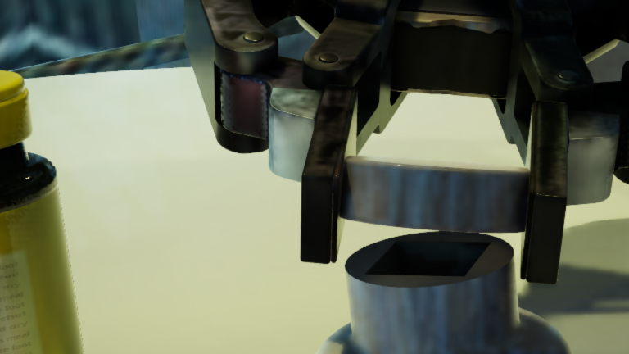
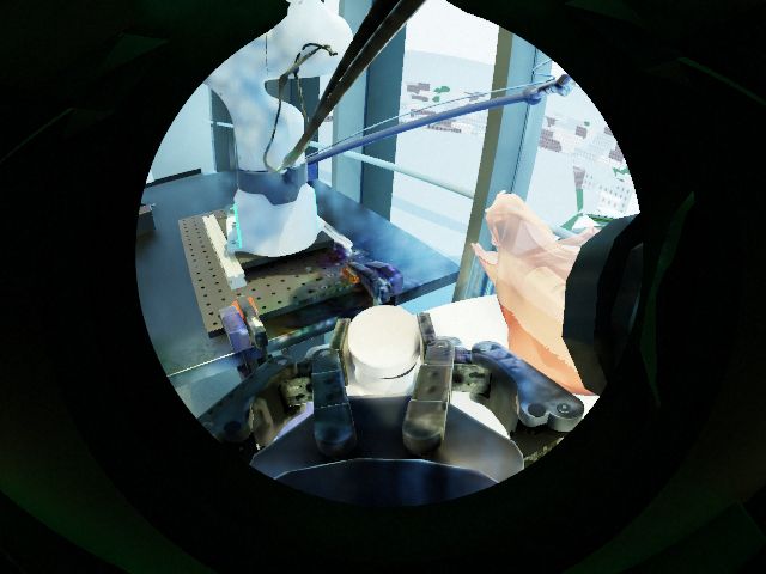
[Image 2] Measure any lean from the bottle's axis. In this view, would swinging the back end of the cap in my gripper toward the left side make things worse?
Yes
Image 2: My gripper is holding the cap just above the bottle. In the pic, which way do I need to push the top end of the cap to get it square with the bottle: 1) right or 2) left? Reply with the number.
1
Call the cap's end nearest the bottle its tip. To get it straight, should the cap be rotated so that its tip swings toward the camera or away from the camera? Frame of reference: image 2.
Toward the camera
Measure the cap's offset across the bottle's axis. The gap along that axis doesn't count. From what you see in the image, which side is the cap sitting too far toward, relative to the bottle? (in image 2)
The left
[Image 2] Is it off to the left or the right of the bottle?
left
